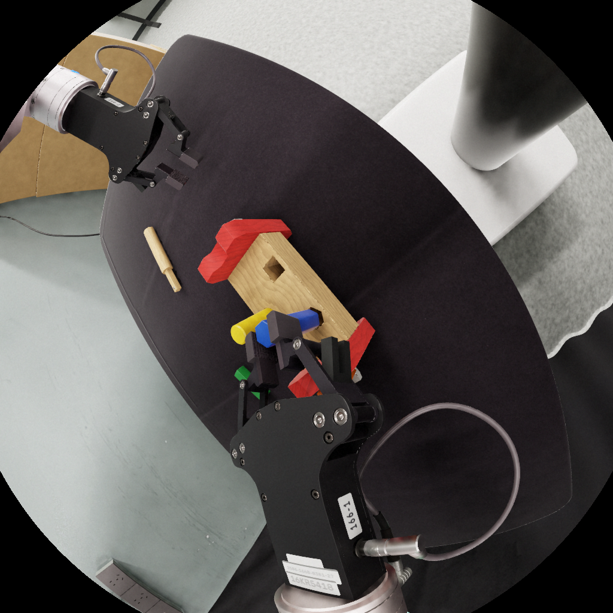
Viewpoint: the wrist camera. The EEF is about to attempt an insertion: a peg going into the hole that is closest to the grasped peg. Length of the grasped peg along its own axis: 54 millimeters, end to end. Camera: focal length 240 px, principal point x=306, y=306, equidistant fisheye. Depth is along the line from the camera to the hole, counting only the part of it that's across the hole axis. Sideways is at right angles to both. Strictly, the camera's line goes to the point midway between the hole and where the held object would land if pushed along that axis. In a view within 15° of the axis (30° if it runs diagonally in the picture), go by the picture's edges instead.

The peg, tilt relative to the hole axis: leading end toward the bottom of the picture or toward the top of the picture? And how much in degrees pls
down, 11°

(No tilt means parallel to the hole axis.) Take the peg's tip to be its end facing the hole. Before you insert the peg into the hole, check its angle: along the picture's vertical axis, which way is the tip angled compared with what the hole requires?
Down

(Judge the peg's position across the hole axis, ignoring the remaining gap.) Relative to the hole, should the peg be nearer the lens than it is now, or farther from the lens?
Nearer

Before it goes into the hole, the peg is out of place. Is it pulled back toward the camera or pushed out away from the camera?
Pushed out

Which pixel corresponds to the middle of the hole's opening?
x=313, y=318

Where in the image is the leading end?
x=310, y=319

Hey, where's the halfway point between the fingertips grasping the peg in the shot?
x=270, y=328

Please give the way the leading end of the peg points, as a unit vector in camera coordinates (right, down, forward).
[0.52, -0.11, 0.85]

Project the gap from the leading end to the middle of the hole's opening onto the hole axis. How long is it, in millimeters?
2.2 mm

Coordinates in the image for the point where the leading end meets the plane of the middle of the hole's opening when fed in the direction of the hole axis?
x=312, y=318

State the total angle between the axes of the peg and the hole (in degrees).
11°
